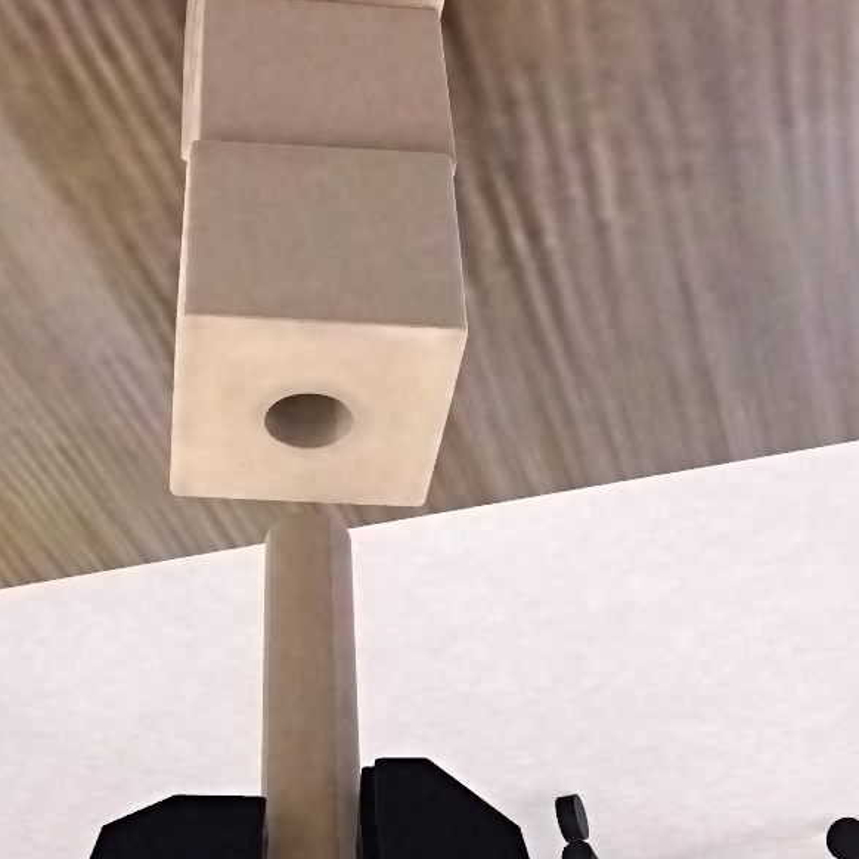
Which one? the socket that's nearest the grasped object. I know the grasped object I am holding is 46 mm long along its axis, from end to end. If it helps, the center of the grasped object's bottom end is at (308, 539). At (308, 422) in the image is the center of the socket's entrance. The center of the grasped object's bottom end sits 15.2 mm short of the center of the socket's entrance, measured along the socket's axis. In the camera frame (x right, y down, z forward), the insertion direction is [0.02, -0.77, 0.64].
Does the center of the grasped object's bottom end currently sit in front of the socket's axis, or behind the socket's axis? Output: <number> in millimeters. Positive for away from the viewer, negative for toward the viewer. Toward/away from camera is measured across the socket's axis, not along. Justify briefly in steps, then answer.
Leading end at (308, 539), socket at (308, 422)
Gap along the axis ≈ 15.2 mm
Pushed straight in, it lands at (304, 420)
Its miss has a component of 1.7 px toward the viewer
Scale that way ≈ 5.85 px/mm
Offset = 1.7 / 5.85 = 0.3 mm
=> -0.3

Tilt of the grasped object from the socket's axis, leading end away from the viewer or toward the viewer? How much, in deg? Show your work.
If it were straight, the grasped object would be seen about 56° from end-on
It's seen about 47° from end-on
Its tail end leans 56 - 47 = 9° toward the viewer, so its leading end points away from the viewer
=> Away, 9°
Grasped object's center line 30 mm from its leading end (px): (310, 795)
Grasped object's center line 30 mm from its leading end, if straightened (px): (316, 821)
